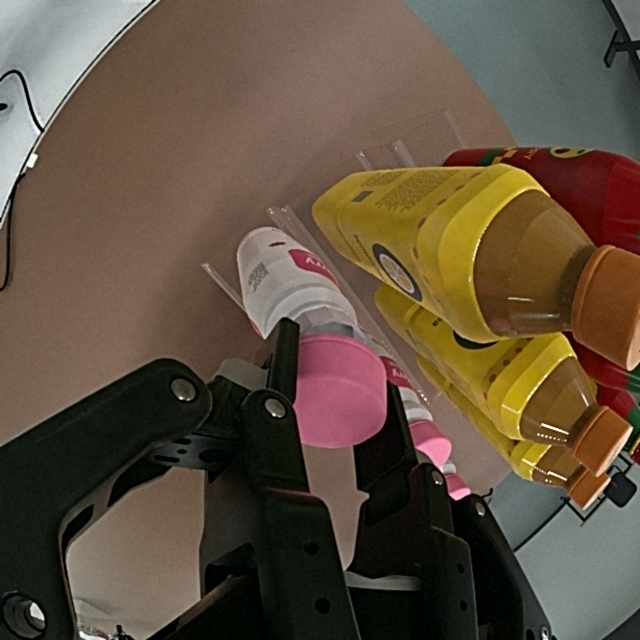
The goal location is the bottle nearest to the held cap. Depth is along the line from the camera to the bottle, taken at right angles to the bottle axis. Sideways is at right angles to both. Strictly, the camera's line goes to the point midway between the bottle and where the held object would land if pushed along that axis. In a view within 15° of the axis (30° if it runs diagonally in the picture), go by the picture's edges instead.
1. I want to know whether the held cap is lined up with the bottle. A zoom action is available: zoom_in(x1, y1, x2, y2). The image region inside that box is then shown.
zoom_in(210, 270, 400, 460)
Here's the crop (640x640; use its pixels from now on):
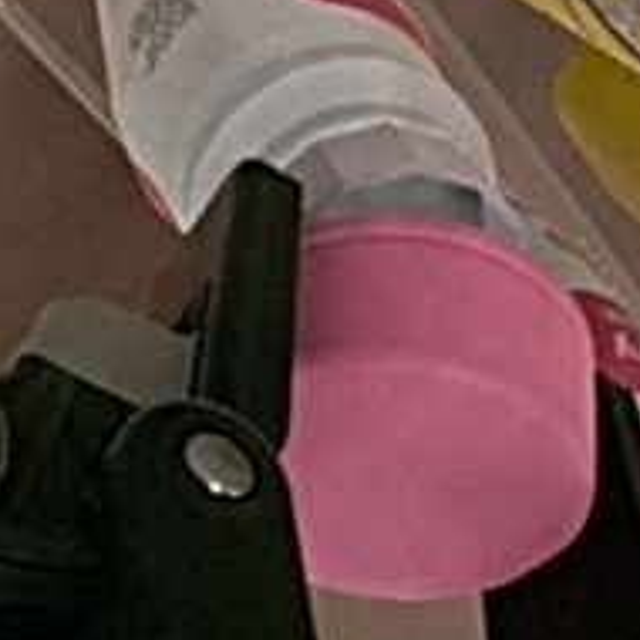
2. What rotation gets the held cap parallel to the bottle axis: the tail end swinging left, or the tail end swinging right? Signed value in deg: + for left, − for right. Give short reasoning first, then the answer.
Leading end at (403, 353)
10 mm back along its center line: (394, 426)
If it were straight, that would be at (433, 406)
The difference has a component of 44.2 px left
At about 10.18 px/mm, that's 44.2 / 10.18 = 4.3 mm
Its tail end leans asin(4.3 / 10) = 25° that way, so its leading end points right
=> -25
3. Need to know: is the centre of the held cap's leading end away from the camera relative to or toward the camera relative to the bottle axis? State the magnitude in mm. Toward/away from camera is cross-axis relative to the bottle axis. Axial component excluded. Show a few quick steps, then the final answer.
Leading end at (403, 353), bottle at (400, 298)
Gap along the axis ≈ 11.4 mm
Pushed straight on, it lands at (373, 300)
Its miss has a component of 11.7 px toward the camera
Scale that way ≈ 7.18 px/mm
Offset = 11.7 / 7.18 = 1.6 mm
=> Toward, 1.6 mm
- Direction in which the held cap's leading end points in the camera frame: [0.11, -0.60, 0.79]
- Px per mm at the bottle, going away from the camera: 7.1
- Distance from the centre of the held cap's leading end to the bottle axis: 3.2 mm
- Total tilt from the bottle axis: 26°
